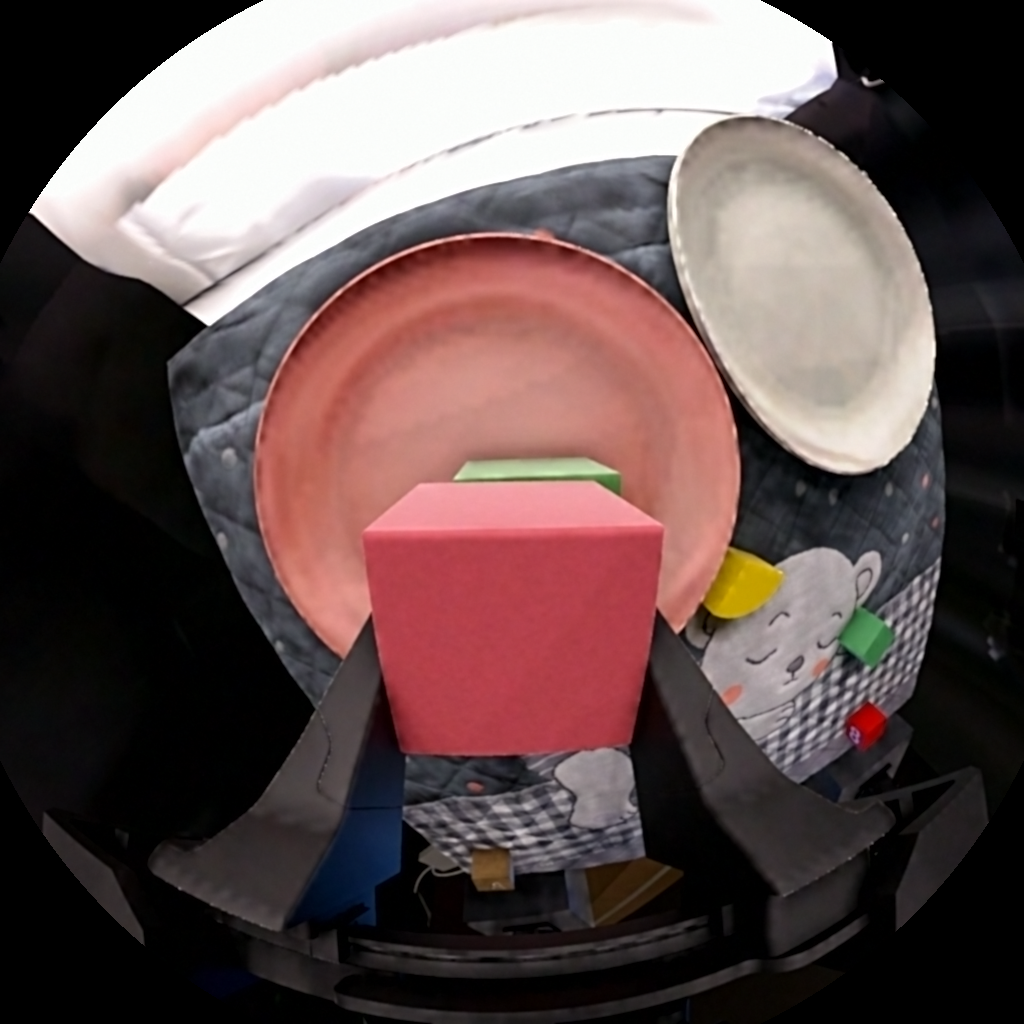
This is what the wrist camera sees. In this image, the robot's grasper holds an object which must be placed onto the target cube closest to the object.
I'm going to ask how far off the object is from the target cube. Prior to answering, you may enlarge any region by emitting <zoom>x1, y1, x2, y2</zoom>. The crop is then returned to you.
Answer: <zoom>300, 300, 700, 700</zoom>
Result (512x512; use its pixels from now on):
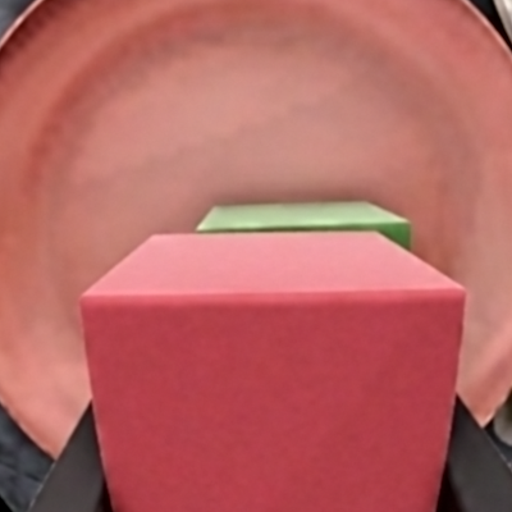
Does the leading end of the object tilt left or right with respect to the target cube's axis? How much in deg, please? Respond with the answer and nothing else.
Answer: 0.5° left
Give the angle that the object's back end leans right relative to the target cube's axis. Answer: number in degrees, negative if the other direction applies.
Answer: 0.5
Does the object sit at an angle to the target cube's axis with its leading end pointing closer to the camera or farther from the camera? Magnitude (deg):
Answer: 0.4° farther
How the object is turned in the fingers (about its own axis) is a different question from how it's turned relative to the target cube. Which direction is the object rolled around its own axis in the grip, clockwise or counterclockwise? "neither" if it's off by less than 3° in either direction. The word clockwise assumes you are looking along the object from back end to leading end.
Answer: neither
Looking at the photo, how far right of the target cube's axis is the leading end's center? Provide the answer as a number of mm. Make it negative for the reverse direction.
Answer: -10
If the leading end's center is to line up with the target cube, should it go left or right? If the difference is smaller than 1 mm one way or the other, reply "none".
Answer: right
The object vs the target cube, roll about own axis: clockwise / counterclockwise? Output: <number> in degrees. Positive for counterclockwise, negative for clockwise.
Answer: -1.5
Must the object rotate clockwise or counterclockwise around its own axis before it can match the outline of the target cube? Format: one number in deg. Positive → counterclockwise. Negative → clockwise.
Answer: 1.5
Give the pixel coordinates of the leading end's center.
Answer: (266, 340)
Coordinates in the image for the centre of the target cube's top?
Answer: (307, 330)
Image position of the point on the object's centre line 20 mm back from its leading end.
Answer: (269, 377)
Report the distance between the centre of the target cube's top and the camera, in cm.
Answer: 11.8 cm
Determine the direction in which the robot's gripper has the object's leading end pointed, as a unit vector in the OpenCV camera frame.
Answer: [-0.04, -0.23, 0.97]
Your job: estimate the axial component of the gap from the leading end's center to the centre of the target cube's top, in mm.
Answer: 3
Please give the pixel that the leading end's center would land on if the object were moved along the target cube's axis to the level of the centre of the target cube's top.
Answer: (266, 335)
